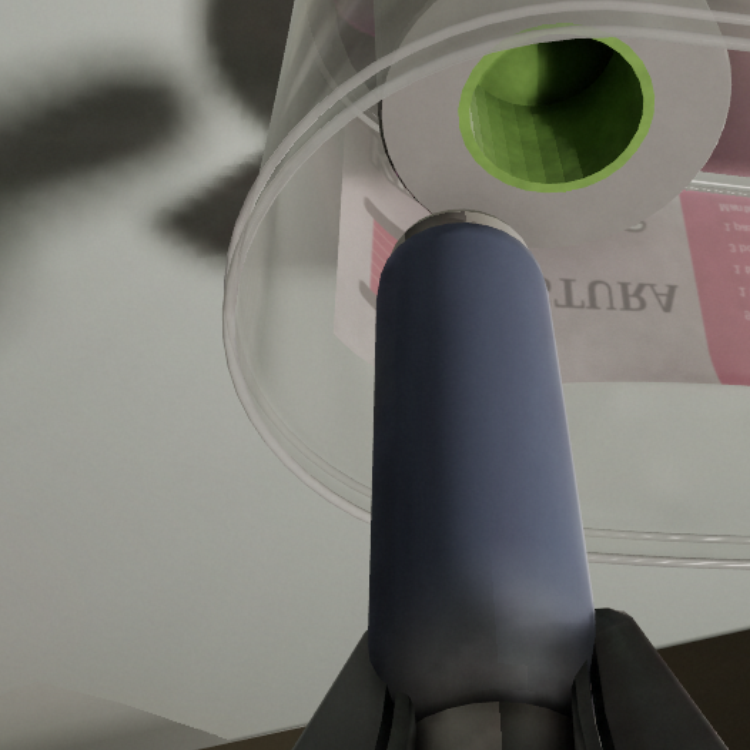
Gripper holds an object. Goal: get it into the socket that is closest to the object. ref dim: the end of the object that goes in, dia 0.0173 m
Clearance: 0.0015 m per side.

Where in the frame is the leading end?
(460, 266)
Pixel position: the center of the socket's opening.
(556, 112)
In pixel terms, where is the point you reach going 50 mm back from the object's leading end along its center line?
(500, 698)
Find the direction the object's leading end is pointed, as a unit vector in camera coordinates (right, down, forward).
[-0.08, -0.56, 0.82]
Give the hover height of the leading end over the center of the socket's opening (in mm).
21.9 mm
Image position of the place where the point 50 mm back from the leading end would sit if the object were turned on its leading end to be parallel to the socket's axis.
(511, 719)
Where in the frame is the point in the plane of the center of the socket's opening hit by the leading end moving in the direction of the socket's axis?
(446, 145)
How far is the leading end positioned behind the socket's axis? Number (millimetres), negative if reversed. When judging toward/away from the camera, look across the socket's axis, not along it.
1.8
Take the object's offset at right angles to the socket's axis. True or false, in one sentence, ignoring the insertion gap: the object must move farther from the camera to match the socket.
False, it must not move farther from the camera.
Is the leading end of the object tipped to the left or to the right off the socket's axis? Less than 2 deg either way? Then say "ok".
ok
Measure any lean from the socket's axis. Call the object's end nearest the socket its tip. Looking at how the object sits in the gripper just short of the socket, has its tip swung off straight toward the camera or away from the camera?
Its tip has swung 3° away from the camera.
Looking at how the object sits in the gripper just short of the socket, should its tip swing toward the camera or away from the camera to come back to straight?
Its tip should swing 3° toward the camera.
